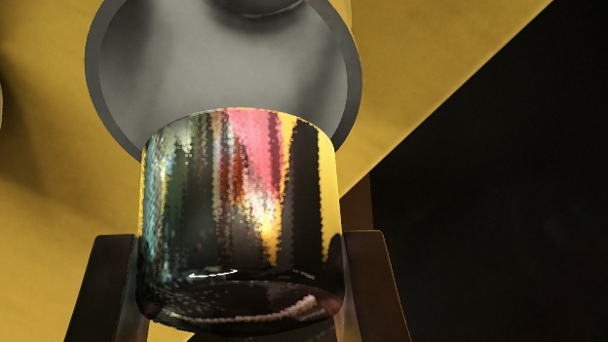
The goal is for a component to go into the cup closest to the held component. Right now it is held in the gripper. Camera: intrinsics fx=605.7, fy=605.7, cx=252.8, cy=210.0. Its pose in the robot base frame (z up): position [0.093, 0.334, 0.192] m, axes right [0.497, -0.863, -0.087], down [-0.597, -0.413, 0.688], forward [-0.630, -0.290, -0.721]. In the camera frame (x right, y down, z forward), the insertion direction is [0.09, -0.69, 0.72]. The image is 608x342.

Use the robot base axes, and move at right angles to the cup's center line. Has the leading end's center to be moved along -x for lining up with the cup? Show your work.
Move right ≈ -5.9 mm, along [0.33, -0.94, 0.00]
Move farther from the camera ≈ -4.5 mm, along [-0.94, -0.33, 0.00]
x: -5.9 × 0.33 + -4.5 × -0.94 = 2.3 mm
Answer: no
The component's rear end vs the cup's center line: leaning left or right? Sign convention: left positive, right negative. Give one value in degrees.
-10
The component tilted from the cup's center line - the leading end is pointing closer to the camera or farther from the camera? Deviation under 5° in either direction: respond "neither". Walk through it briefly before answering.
If it were straight, the component would be seen about 39° from end-on
It's seen about 60° from end-on
Its rear end leans 60 - 39 = 21° farther from the camera, so its leading end points closer to the camera
Answer: closer
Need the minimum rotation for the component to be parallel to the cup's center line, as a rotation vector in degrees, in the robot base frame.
[-16, 16, 0]
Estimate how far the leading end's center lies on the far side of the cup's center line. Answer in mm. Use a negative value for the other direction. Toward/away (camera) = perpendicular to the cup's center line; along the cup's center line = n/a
4.5
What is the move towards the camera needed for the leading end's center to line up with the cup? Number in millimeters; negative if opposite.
4.5
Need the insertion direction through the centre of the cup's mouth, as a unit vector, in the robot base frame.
[0.00, 0.00, -1.00]
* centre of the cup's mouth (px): [222, 90]
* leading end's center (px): [238, 158]
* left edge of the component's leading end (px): [142, 153]
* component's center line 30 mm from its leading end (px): [240, 307]
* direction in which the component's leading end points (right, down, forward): [-0.02, -0.91, 0.42]
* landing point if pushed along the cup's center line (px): [246, 113]
